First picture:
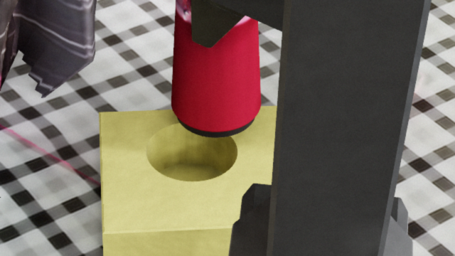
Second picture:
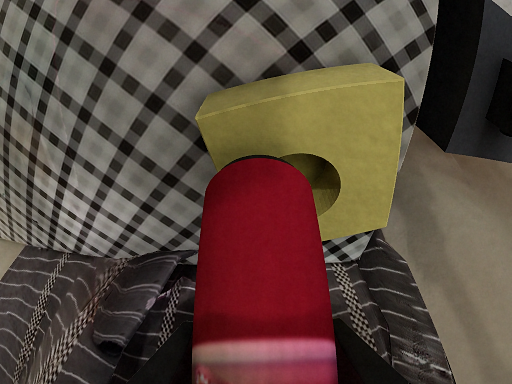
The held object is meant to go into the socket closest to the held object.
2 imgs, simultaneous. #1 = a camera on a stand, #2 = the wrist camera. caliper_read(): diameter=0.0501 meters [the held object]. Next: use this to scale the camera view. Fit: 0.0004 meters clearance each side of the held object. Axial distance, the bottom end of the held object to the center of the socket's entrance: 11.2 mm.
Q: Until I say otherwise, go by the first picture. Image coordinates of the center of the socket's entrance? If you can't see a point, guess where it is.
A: [191, 150]
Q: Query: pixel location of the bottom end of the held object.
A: [216, 113]
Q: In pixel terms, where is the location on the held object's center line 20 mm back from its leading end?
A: [216, 85]
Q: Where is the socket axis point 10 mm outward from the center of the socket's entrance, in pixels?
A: [192, 137]
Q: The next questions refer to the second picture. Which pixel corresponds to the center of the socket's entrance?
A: [296, 192]
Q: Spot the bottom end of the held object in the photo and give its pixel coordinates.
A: [258, 192]
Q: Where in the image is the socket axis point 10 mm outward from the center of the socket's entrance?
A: [299, 205]
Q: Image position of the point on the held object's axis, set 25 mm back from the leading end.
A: [259, 232]
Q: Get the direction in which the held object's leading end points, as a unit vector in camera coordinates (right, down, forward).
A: [-0.02, -0.67, 0.75]
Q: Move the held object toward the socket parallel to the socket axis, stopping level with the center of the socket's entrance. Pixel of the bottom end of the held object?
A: [258, 178]
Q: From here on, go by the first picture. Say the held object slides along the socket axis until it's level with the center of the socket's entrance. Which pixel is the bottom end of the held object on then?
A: [215, 128]
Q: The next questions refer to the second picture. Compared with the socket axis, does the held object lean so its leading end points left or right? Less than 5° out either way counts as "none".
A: none
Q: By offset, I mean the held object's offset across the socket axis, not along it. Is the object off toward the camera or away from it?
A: toward
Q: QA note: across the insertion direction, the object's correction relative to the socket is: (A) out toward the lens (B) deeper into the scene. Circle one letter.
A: B
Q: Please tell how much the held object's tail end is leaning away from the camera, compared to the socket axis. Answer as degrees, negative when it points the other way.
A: 1
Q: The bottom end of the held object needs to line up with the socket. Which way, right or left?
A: right
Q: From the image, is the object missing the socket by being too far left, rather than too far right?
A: Yes
